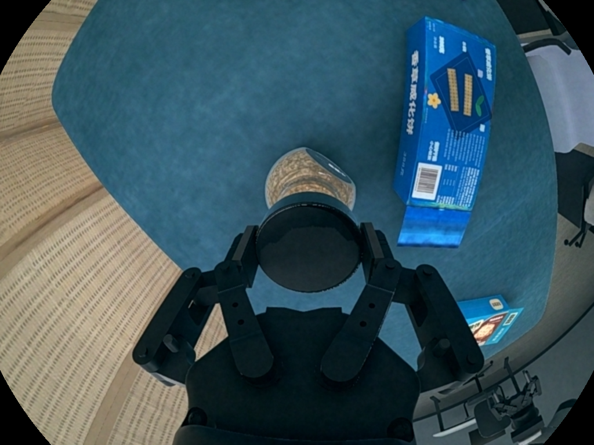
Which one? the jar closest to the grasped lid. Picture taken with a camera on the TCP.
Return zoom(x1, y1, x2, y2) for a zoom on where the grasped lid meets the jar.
zoom(200, 110, 400, 310)
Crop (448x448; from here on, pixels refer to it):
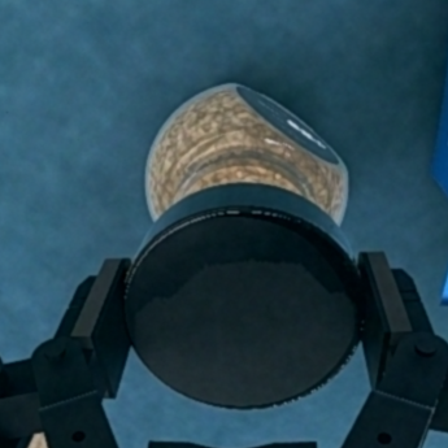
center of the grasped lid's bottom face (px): (245, 287)
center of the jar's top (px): (243, 232)
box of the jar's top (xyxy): [167, 159, 321, 298]
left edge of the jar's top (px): (165, 228)
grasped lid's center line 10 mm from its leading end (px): (244, 305)
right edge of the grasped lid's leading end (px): (355, 293)
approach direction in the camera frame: [0.08, -0.46, 0.88]
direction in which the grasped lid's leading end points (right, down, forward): [0.08, -0.45, 0.89]
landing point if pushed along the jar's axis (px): (248, 216)
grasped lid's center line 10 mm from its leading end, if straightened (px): (244, 306)
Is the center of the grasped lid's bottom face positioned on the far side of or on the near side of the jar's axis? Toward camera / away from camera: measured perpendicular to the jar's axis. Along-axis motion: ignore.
near side
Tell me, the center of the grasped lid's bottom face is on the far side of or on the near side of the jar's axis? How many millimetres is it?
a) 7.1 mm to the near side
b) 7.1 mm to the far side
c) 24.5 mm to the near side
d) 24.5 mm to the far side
a
